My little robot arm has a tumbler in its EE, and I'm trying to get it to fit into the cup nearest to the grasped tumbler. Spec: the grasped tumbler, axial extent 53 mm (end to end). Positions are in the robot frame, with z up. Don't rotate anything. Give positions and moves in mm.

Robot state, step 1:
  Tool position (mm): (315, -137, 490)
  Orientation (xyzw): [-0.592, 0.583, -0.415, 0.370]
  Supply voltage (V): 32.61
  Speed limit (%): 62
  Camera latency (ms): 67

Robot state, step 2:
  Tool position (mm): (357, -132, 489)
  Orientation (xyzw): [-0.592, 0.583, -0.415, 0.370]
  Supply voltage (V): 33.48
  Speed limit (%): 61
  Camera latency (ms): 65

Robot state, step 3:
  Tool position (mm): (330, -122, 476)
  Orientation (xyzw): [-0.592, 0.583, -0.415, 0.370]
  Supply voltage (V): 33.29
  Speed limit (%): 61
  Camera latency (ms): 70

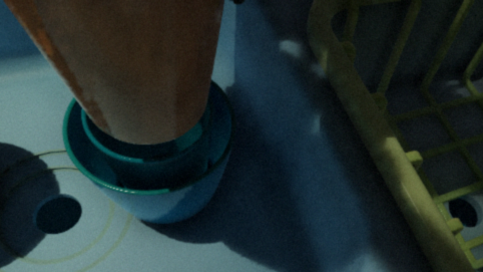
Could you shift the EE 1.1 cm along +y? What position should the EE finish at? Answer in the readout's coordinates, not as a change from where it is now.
(330, -111, 476)
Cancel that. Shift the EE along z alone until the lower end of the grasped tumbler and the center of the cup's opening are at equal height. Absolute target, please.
(330, -122, 452)
